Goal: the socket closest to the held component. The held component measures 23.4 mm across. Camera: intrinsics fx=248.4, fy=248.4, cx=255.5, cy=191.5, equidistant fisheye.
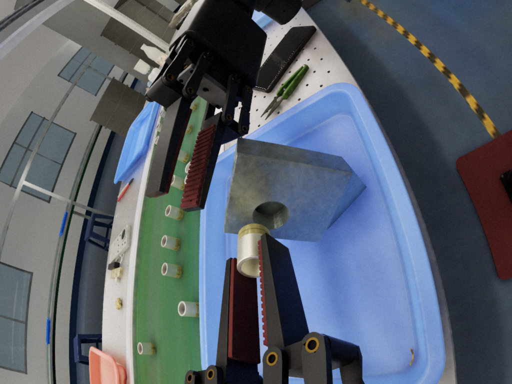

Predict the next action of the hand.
Move the held component 13.6 mm to the right and 5.4 mm toward the viewer. Then slide it straight in.
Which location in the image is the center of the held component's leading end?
(254, 235)
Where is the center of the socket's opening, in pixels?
(270, 216)
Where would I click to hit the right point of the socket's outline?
(289, 214)
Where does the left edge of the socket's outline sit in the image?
(252, 217)
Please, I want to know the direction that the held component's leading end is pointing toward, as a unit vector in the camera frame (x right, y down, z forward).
[-0.03, -0.56, 0.83]
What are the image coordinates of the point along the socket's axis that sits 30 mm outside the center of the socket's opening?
(274, 245)
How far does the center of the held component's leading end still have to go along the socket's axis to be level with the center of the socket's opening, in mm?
13.3 mm
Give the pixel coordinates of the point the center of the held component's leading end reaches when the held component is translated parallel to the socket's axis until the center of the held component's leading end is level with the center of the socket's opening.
(253, 223)
